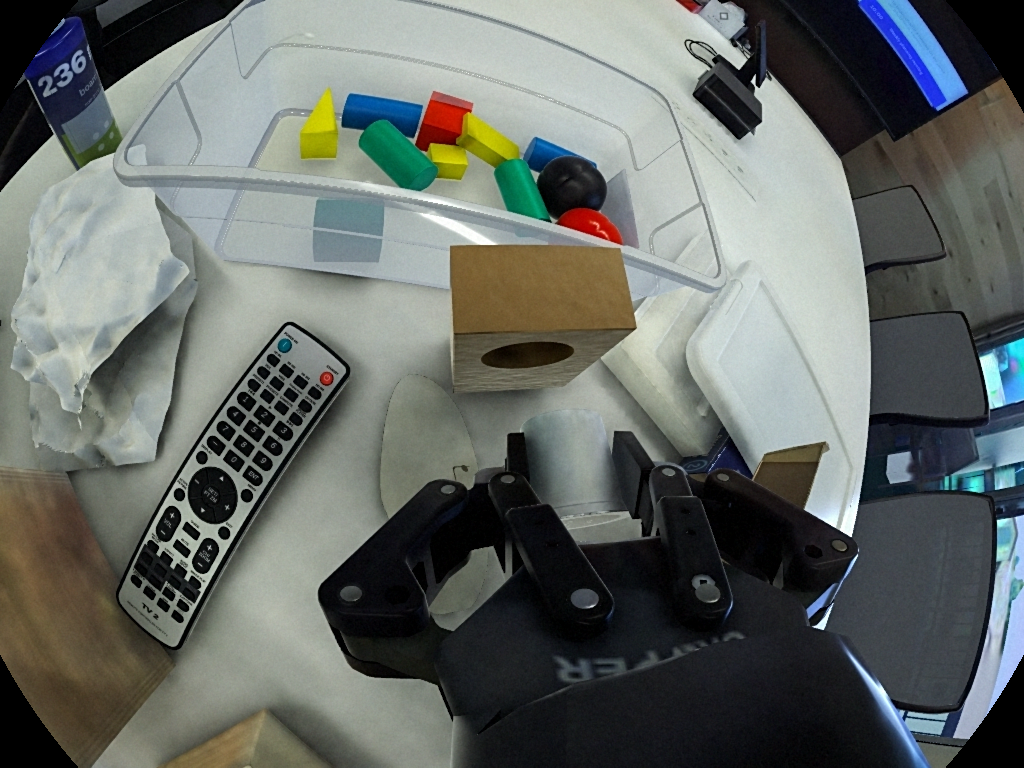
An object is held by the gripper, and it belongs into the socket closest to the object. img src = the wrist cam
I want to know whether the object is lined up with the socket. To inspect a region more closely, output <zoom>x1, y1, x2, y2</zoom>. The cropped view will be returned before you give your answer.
<zoom>430, 290, 700, 560</zoom>
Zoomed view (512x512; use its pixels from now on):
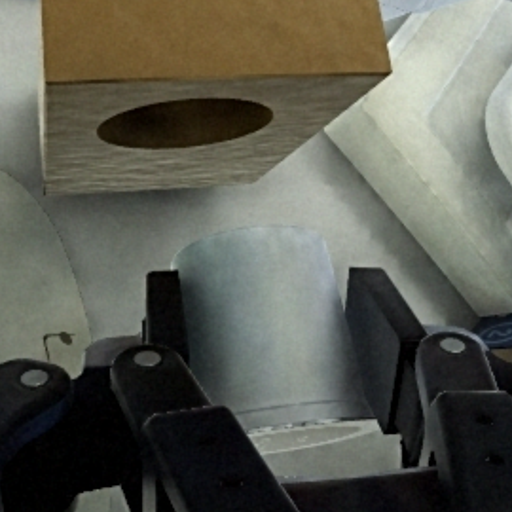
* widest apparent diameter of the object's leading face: 156 px
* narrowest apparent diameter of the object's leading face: 54 px
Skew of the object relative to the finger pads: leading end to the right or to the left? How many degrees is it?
4.3° left
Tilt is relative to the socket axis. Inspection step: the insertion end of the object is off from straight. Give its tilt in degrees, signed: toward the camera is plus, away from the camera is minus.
-14.7°
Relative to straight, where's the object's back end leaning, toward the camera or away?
It's leaning toward the camera.
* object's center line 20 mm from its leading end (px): (259, 336)
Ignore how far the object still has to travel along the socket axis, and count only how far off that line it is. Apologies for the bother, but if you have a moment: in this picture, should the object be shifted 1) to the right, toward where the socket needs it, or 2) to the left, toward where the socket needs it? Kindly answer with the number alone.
2
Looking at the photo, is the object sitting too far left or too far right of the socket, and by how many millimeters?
Too far right, 12 mm
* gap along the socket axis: 32 mm
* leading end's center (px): (247, 254)
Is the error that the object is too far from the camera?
Yes
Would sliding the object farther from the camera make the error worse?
Yes
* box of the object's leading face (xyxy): [170, 222, 324, 281]
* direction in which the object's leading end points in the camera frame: [-0.09, -0.89, 0.45]
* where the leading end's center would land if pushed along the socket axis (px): (233, 124)
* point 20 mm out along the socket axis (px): (193, 208)
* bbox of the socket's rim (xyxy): [96, 98, 273, 149]
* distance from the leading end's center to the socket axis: 12 mm
